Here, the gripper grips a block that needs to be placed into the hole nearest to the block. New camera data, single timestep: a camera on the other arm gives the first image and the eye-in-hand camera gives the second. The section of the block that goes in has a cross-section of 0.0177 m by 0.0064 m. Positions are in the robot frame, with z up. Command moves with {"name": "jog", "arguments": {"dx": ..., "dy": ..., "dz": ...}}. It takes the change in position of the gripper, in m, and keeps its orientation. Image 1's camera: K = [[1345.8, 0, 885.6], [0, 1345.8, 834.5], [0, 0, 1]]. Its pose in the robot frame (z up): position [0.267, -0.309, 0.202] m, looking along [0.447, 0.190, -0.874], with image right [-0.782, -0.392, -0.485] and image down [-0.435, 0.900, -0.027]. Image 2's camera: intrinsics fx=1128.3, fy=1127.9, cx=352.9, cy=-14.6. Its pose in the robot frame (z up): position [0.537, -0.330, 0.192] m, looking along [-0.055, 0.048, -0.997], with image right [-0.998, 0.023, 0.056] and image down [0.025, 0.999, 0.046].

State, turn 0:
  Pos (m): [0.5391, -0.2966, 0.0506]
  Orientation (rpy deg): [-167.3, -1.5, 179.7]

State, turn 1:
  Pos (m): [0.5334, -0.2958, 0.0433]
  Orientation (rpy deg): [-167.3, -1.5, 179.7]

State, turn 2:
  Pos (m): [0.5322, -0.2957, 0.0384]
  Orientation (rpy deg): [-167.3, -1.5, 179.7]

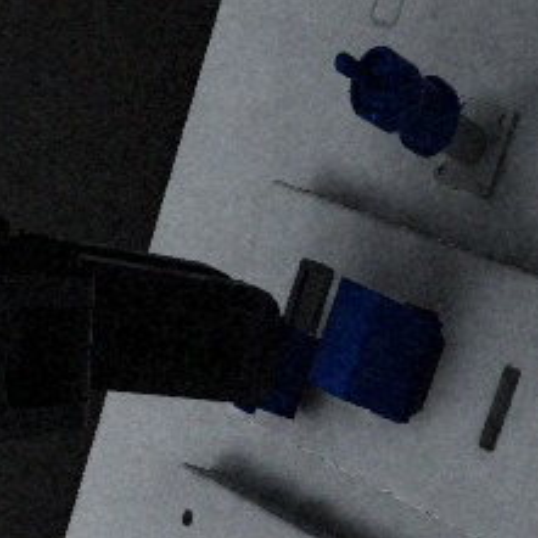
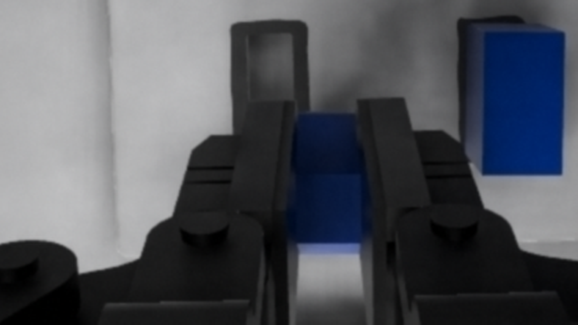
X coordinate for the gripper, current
0.5322 m
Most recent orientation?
[-167.3, -1.5, 179.7]
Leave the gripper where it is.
{"name": "jog", "arguments": {"dx": 0.0000, "dy": 0.0000, "dz": 0.0000}}
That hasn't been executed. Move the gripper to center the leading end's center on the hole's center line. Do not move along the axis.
{"name": "jog", "arguments": {"dx": 0.0084, "dy": -0.0113, "dz": 0.0000}}
